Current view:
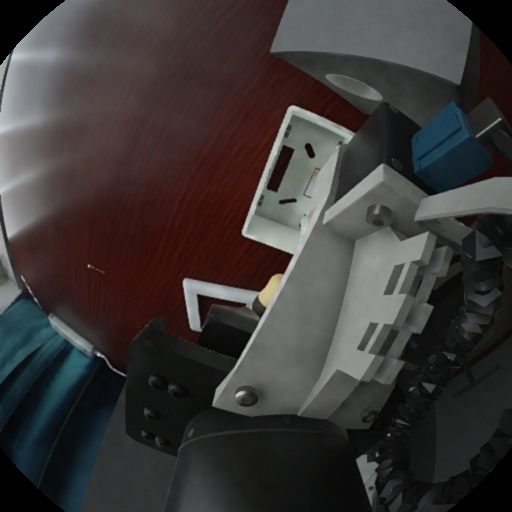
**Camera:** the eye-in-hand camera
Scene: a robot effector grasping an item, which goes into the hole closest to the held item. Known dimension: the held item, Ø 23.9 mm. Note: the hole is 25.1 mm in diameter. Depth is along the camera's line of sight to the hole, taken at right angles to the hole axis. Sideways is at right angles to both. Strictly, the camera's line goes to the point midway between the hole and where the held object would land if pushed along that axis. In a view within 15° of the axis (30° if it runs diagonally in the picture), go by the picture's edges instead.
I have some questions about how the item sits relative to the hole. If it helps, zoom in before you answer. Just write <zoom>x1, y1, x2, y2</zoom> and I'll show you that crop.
<zoom>180, 40, 490, 350</zoom>
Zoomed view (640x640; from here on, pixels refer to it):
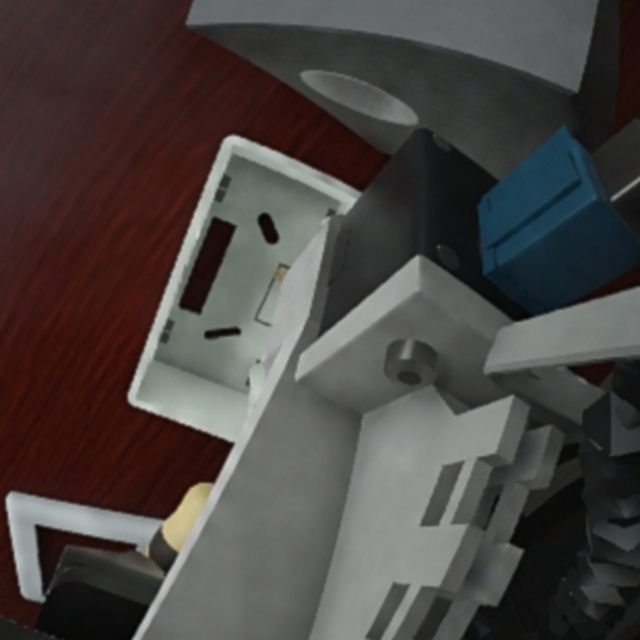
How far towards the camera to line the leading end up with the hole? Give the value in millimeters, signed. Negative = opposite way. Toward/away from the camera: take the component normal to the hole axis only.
-0.2
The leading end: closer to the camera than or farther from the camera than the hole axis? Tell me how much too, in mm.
closer, 0.2 mm
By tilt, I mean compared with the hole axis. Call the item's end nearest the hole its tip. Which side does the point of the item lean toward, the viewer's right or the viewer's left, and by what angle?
The viewer's right, 2°
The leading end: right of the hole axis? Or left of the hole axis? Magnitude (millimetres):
right, 5.5 mm
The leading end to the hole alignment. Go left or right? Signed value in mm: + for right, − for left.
-5.5
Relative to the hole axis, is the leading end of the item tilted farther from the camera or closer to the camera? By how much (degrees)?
farther, 13°
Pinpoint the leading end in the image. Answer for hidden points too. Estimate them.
x=220, y=490
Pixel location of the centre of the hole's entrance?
x=359, y=98
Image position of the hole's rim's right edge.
x=413, y=121
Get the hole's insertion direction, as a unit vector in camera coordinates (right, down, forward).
[0.27, -0.77, -0.57]
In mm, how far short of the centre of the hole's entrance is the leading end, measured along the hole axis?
111.5 mm
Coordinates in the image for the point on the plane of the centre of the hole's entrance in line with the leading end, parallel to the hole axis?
x=383, y=107
